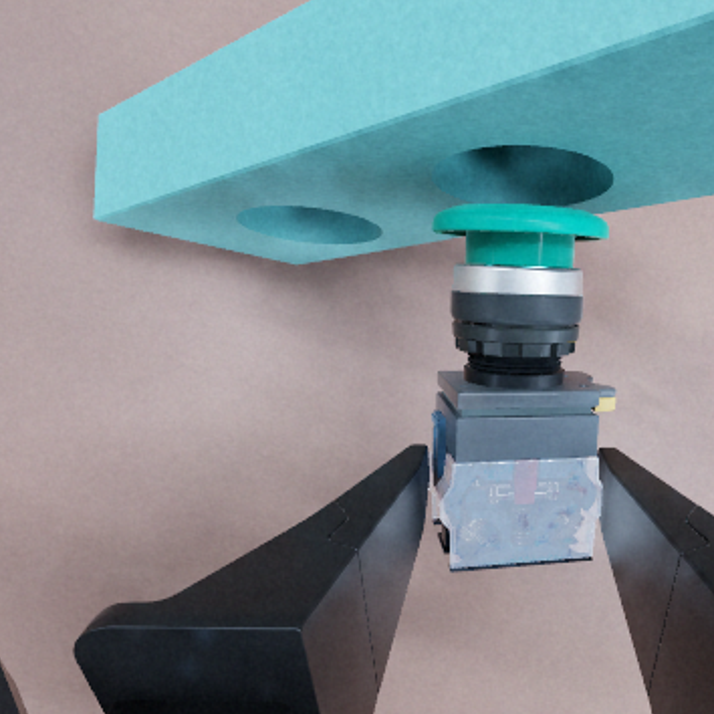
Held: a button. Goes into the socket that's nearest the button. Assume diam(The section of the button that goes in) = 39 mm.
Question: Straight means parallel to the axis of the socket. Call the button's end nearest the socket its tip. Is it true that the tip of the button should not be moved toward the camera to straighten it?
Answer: Yes
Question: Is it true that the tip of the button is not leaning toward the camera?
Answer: No
